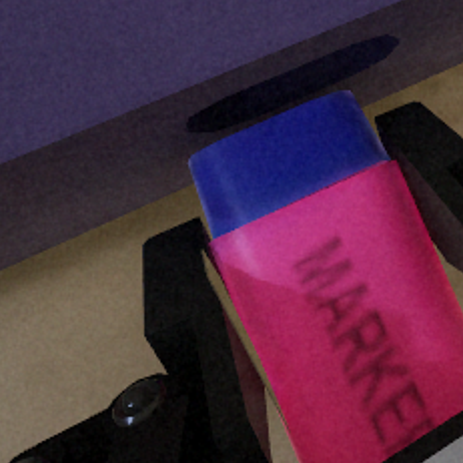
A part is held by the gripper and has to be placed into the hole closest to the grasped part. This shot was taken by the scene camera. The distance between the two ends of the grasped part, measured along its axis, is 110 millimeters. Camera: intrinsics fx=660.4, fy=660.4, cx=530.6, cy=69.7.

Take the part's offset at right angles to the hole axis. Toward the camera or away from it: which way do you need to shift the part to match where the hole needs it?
Toward

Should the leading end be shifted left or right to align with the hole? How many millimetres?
5 mm right

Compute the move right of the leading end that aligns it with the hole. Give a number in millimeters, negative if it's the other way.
+5

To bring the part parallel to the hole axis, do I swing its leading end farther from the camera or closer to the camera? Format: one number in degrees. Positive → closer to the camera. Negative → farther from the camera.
0

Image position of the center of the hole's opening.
[298, 84]

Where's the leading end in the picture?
[273, 126]

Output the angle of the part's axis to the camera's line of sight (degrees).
80

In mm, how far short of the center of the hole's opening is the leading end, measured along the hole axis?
3 mm

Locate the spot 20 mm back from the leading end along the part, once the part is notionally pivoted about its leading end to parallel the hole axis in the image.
[333, 258]

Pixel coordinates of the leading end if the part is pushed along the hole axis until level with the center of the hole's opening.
[265, 108]
